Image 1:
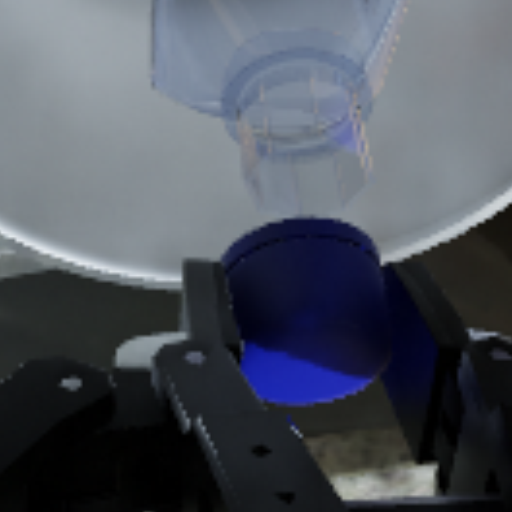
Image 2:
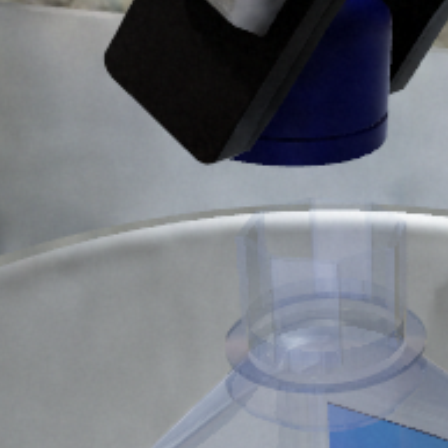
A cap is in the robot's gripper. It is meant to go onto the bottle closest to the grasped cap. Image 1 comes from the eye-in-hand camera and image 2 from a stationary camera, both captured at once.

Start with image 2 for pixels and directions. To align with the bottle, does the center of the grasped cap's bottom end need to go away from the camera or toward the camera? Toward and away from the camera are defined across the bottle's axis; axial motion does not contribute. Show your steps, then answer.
Image 2: leading end at [284, 127], bottle at [323, 228]
Image 1: leading end at [298, 270], bottle at [310, 183]
Let g be the gap along the axis, d the offset away from image 2's camera, and s the offset to the right in image 2
s ≈ -5.3 mm
In image 2 it looks 16.1 mm out along the axis: 0.91 g + 0.42 d + 0.01 s = 16.1
In image 1 it looks -4.8 mm across the axis (right is positive): -0.92 d - 0.39 s = -4.8
Solving: g = 14.3 mm, d = 7.5 mm
Answer: toward

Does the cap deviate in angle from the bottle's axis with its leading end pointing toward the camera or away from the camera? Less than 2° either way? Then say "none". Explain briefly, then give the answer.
If it were straight, the cap would be seen about 70° from end-on
It's seen about 69° from end-on
Its tail end leans 70 - 69 = 1° toward the camera, so its leading end points away from the camera
Answer: none

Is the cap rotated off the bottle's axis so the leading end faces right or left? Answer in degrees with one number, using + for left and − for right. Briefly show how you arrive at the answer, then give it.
Leading end at [284, 127]
10 mm back along its center line: [285, 67]
If it were straight, that would be at [281, 66]
The difference has a component of 4.1 px right
At about 6.84 px/mm, that's 4.1 / 6.84 = 0.6 mm
Its tail end leans asin(0.6 / 10) = 3° that way, so its leading end points left
Answer: 3

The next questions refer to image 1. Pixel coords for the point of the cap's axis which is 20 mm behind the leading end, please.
[310, 359]

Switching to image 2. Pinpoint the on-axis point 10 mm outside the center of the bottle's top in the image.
[321, 169]

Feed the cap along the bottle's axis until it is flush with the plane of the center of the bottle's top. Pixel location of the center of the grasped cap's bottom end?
[288, 210]

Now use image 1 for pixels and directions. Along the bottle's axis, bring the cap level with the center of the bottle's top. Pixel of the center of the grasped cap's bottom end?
[290, 210]
